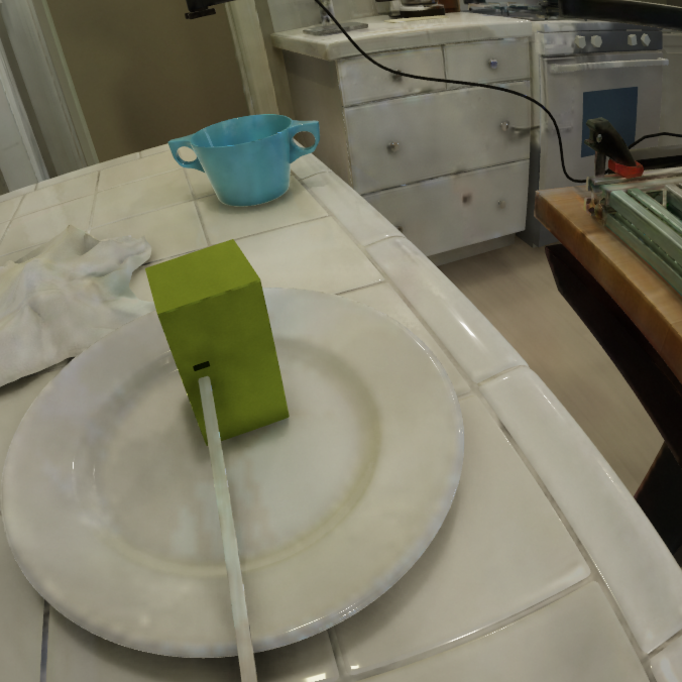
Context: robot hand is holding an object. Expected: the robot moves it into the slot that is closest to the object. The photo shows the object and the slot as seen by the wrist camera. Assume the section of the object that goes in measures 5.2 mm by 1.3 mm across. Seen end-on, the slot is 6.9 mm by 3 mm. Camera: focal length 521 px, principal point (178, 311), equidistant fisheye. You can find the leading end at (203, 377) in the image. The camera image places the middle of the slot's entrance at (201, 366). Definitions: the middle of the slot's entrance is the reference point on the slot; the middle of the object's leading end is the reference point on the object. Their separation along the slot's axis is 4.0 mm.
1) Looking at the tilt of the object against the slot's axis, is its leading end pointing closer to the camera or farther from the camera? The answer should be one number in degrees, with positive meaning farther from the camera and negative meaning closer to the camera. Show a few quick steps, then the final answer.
If it were straight, the object would be seen about 40° from end-on
It's seen about 55° from end-on
Its rear end leans 55 - 40 = 15° farther from the camera, so its leading end points closer to the camera
=> -15
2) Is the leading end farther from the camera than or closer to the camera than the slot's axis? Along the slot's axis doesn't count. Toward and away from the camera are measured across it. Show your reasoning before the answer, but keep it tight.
Leading end at (203, 377), slot at (201, 366)
Gap along the axis ≈ 4.0 mm
Pushed straight in, it lands at (201, 371)
Its miss has a component of 5.5 px farther from the camera
Scale that way ≈ 1.88 px/mm
Offset = 5.5 / 1.88 = 2.9 mm
=> Farther
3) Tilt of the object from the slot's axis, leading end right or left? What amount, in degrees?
Right, 9 degrees
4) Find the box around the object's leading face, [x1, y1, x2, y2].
[197, 375, 209, 380]
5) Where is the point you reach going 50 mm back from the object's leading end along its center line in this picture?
(220, 491)
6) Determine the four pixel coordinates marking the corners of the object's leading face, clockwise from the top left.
(197, 378), (209, 375), (209, 377), (198, 380)
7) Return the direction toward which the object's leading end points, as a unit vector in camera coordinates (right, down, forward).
[-0.09, -0.73, 0.68]
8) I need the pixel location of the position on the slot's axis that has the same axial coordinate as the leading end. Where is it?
(203, 372)
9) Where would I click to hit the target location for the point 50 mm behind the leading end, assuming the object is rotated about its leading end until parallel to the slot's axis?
(235, 468)
